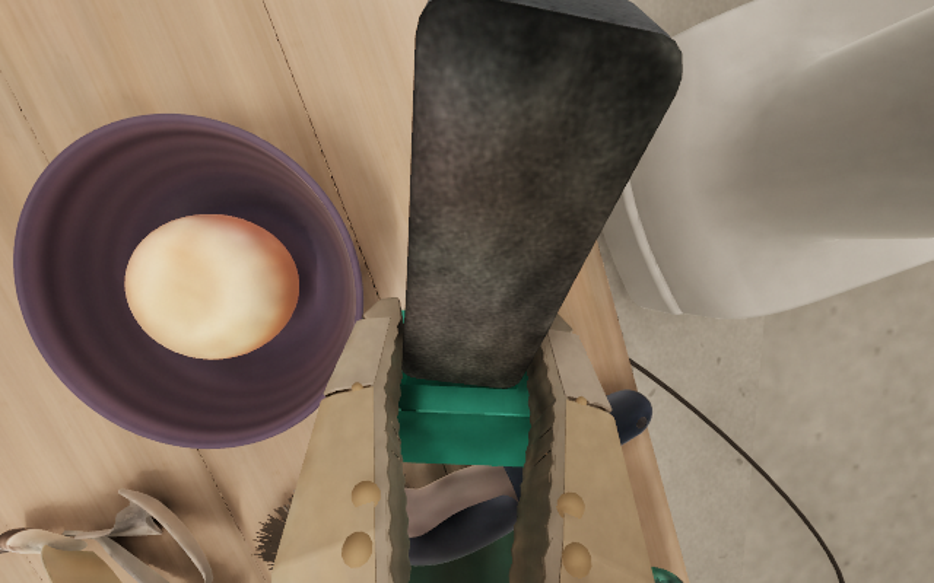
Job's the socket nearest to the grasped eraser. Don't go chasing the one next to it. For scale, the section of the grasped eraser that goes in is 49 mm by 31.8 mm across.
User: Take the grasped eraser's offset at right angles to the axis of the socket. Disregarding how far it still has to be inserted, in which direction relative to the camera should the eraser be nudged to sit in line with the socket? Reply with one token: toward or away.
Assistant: away
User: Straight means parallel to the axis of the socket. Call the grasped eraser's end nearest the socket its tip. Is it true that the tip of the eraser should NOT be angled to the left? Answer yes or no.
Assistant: yes
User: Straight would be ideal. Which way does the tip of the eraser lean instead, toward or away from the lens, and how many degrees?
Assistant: Away from the lens, 10°
